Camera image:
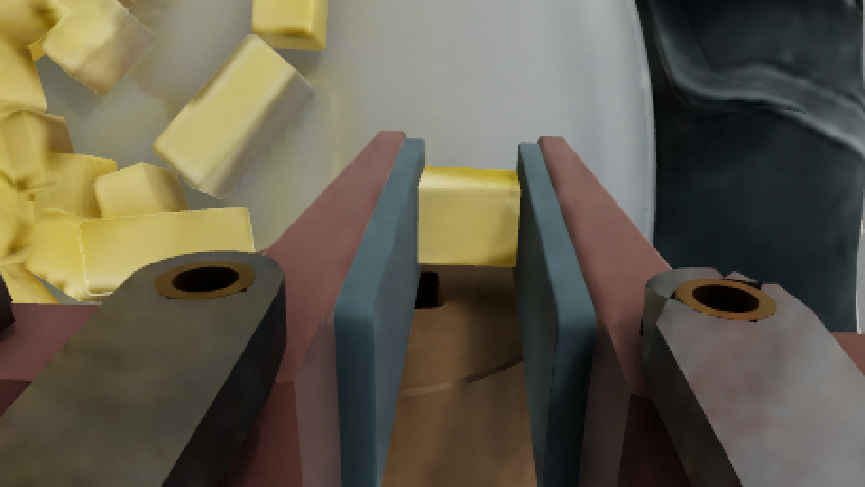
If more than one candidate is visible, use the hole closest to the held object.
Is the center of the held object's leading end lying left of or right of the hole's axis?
right
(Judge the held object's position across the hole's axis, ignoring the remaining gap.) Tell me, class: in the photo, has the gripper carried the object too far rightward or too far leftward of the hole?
It has carried it too far rightward.
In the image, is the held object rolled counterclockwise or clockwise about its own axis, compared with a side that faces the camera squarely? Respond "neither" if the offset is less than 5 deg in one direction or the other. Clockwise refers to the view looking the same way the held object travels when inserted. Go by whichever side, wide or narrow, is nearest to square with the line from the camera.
counterclockwise
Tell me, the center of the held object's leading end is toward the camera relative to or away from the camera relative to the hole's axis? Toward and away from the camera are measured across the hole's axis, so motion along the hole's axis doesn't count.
toward
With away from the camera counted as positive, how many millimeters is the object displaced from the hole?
-4.8 mm
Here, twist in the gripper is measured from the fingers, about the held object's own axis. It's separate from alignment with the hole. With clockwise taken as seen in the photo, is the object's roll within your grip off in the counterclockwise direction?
Yes
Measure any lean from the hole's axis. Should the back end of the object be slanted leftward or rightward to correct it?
It should be slanted leftward.
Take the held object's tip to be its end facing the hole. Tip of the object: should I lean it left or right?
Right.
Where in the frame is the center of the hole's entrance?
(376, 291)
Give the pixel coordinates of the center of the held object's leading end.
(460, 251)
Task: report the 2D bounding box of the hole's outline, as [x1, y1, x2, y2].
[305, 271, 444, 314]
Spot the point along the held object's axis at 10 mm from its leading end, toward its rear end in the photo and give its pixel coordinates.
(465, 188)
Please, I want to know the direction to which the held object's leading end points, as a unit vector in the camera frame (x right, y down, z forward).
[-0.08, 0.93, 0.37]
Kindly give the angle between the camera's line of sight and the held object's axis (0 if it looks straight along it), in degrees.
70 deg
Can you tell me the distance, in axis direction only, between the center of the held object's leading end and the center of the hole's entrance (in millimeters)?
8.4 mm
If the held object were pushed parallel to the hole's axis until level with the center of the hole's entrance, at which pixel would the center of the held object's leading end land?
(461, 300)
